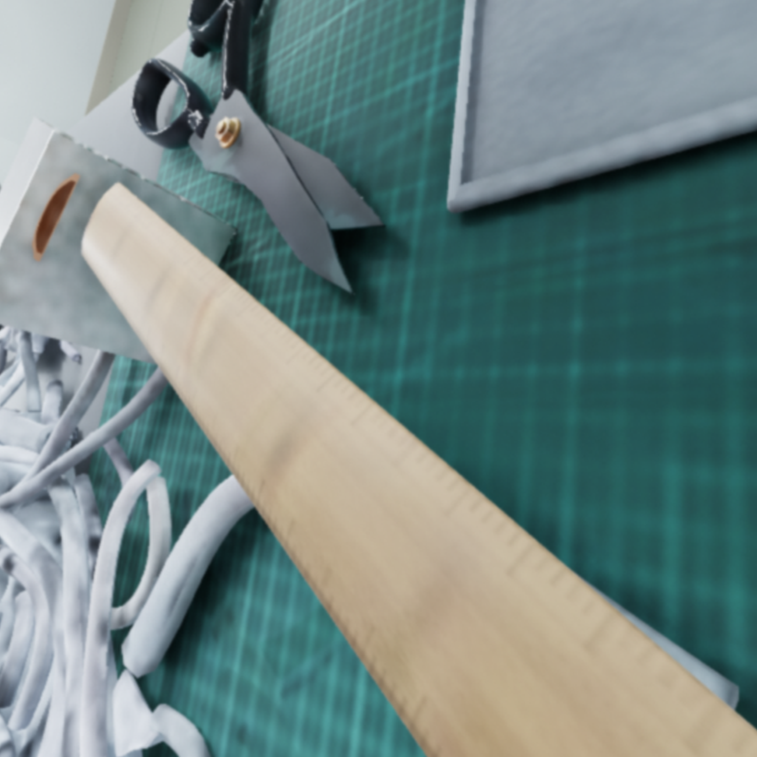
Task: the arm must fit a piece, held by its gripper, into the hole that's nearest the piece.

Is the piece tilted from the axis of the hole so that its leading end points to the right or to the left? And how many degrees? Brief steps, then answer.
Leading end at (97, 217)
50 mm back along its center line: (142, 269)
If it were straight, that would be at (146, 265)
The difference has a component of 4.8 px to the left
At about 4.14 px/mm, that's 4.8 / 4.14 = 1.2 mm
Its tail end leans asin(1.2 / 50) = 1° that way, so its leading end points to the right
So: right, 1°

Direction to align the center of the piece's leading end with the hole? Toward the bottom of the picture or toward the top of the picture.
down

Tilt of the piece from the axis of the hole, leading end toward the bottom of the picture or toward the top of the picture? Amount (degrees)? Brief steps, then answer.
Leading end at (97, 217)
50 mm back along its center line: (142, 269)
If it were straight, that would be at (146, 265)
The difference has a component of 3.3 px toward the bottom of the picture
At about 3.78 px/mm, that's 3.3 / 3.78 = 0.9 mm
Its tail end leans asin(0.9 / 50) = 1° that way, so its leading end points toward the top of the picture
So: up, 1°
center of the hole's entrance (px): (51, 215)
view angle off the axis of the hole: 15°
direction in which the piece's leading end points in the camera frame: [-0.63, -0.46, 0.63]
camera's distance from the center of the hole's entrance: 21.6 cm
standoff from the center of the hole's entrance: 18.3 mm
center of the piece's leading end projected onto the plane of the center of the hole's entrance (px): (83, 204)
